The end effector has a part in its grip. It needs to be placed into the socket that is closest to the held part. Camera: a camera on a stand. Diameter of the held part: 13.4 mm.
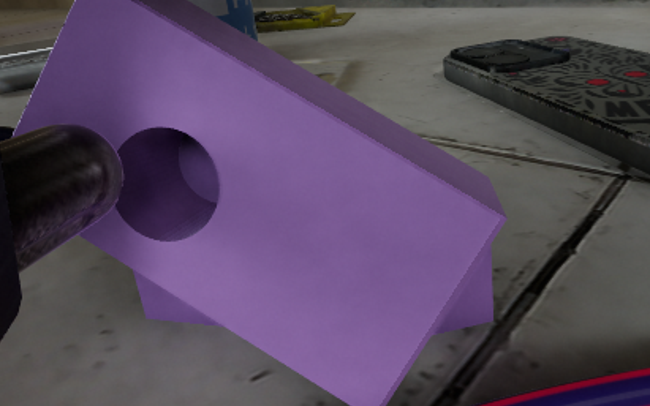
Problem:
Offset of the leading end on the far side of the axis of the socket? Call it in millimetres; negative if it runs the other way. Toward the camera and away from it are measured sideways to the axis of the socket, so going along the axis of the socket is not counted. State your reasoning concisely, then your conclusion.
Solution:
Leading end at (86, 167), socket at (163, 184)
Gap along the axis ≈ 9.3 mm
Pushed straight in, it lands at (124, 155)
Its miss has a component of 25.5 px away from the camera
Scale that way ≈ 6.28 px/mm
Offset = 25.5 / 6.28 = 4.1 mm
Answer: +4.1

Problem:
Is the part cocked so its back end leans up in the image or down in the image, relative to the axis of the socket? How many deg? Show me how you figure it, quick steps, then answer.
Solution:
Leading end at (86, 167)
10 mm back along its center line: (32, 193)
If it were straight, that would be at (31, 183)
The difference has a component of 10.0 px down in the image
At about 8.84 px/mm, that's 10.0 / 8.84 = 1.1 mm
Its back end leans asin(1.1 / 10) = 6° that way, so its leading end points up in the image
Answer: down, 6°

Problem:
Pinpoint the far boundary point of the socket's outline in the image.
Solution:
(113, 202)

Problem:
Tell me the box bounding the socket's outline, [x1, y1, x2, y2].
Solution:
[109, 127, 219, 241]

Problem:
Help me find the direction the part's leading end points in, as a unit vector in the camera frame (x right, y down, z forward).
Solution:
[0.14, -0.23, 0.96]

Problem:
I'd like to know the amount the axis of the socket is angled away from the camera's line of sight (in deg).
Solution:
30°
